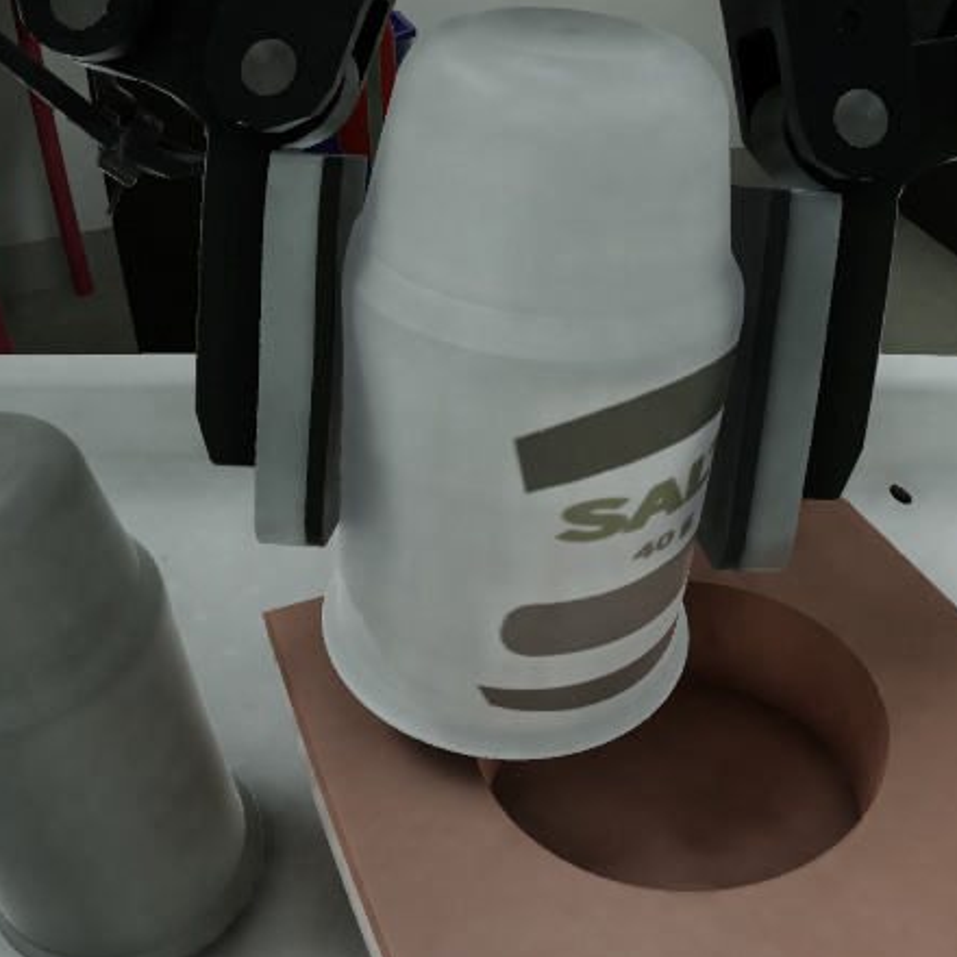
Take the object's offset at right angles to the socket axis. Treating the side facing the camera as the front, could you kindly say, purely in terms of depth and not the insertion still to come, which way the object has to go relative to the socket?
Toward the front
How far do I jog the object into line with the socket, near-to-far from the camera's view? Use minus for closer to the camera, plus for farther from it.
-12 mm
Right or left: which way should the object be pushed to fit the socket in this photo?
It should be pushed to the right.
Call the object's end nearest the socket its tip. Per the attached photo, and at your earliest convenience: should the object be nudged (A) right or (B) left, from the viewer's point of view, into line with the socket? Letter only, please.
A
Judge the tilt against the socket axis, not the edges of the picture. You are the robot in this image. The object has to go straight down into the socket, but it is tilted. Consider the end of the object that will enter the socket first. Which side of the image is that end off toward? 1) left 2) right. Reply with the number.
1
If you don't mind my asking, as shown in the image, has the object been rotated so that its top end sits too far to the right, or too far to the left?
Its top end sits 7° too far to the right.
